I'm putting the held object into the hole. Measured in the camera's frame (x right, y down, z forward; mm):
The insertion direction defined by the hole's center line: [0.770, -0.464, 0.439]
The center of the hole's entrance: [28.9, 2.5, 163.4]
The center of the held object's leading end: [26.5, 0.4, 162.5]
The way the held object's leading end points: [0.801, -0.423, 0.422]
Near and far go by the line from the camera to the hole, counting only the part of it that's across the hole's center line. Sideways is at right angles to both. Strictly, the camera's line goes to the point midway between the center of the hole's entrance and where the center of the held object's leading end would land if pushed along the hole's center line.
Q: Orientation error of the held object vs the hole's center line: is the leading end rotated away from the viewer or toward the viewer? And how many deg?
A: toward, 1 degree
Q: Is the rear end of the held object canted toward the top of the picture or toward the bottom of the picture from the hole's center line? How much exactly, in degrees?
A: up, 3 degrees
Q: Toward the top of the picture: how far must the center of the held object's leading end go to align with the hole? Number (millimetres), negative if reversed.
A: -3
